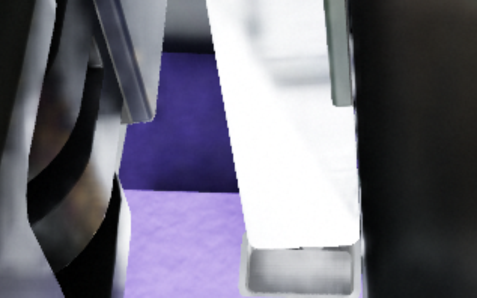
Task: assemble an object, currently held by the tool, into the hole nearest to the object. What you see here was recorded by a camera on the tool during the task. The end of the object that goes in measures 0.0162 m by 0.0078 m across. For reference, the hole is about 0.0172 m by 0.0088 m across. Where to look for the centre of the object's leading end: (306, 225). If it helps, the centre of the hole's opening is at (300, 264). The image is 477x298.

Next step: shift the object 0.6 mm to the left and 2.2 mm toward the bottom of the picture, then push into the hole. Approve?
No. Swing the object's back end 4° to the right and 17° toward the bottom of the picture, pivoting on its leading end. Twist it 5° clockwise, as seen from its back end. Then make that move, and push it straight in.

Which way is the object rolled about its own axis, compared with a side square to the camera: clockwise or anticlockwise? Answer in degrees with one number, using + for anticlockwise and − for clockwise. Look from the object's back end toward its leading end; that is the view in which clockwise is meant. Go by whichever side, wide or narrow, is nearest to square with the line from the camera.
-4
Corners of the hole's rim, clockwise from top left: (248, 233), (354, 237), (353, 296), (244, 292)
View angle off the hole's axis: 11°
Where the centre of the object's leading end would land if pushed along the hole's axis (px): (304, 250)
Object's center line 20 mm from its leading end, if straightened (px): (308, 190)
